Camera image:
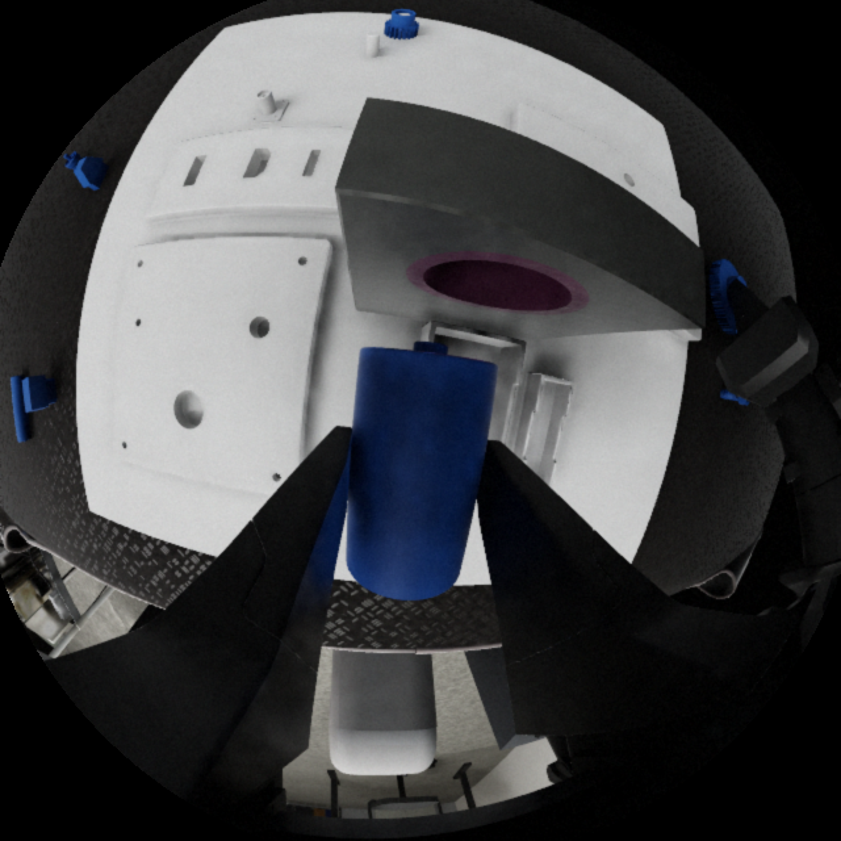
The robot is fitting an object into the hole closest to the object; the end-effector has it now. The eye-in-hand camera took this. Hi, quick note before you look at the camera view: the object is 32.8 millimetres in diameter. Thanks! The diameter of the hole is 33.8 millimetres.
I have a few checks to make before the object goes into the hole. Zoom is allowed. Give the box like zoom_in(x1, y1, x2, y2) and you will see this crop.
zoom_in(120, 120, 590, 590)
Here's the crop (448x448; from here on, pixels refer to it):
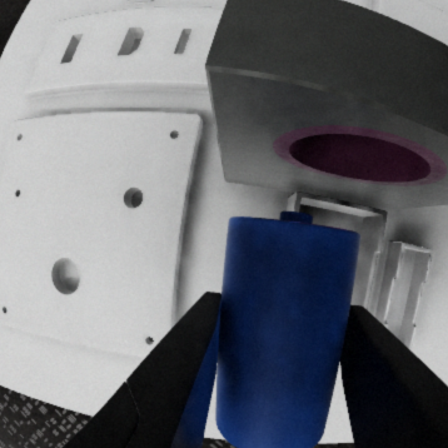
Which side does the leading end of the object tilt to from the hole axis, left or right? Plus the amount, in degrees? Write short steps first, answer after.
Leading end at (296, 213)
50 mm back along its center line: (273, 393)
If it were straight, that would be at (268, 395)
The difference has a component of 4.2 px right
At about 3.51 px/mm, that's 4.2 / 3.51 = 1.2 mm
Its tail end leans asin(1.2 / 50) = 1° that way, so its leading end points left
Answer: left, 1 degree
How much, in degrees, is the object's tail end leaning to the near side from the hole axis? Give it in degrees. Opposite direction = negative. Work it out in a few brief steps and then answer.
If it were straight, the object would be seen about 84° from end-on
It's seen about 86° from end-on
Its tail end leans 86 - 84 = 2° to the far side, so its leading end points to the near side
Answer: -2
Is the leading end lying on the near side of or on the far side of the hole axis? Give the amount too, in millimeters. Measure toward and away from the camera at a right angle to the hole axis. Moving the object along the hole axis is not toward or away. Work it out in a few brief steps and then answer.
Leading end at (296, 213), hole at (359, 162)
Gap along the axis ≈ 14.3 mm
Pushed straight in, it lands at (305, 158)
Its miss has a component of 4.8 px to the far side
Scale that way ≈ 1.16 px/mm
Offset = 4.8 / 1.16 = 4.1 mm
Answer: far side, 4.1 mm
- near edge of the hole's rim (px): (371, 137)
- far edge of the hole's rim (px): (351, 178)
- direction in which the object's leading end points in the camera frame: [0.12, -0.98, -0.18]
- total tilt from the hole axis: 2 degrees
